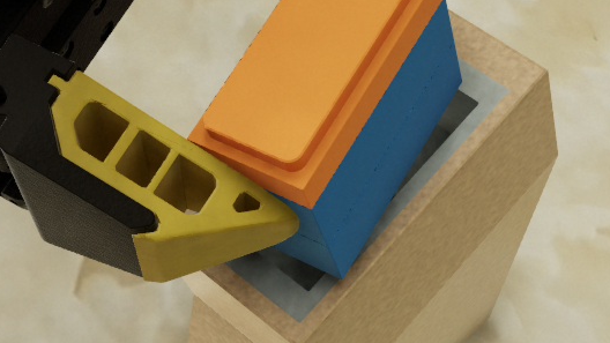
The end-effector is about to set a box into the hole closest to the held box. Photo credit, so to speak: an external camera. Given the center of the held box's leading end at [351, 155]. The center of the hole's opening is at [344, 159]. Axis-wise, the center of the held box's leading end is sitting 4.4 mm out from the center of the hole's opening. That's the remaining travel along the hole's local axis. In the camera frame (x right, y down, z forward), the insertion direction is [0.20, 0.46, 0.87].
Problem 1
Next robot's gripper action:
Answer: Roll the box 12° clockwise, as seen from its back end. Shift the box 2.0 mm left and 2.4 mm away from the camera. Then guide it straight in.
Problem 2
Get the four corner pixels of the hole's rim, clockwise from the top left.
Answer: [378, 37], [479, 103], [308, 291], [210, 215]
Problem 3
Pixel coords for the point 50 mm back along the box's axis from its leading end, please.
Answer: [313, 49]
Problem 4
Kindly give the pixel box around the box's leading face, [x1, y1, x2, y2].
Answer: [238, 41, 462, 280]
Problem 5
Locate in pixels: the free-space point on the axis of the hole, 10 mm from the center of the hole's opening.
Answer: [337, 140]
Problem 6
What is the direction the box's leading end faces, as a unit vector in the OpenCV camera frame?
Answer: [0.19, 0.46, 0.87]
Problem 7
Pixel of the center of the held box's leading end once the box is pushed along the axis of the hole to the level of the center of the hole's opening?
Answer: [355, 163]
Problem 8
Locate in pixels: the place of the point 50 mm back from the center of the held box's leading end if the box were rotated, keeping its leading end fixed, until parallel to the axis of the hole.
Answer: [311, 50]
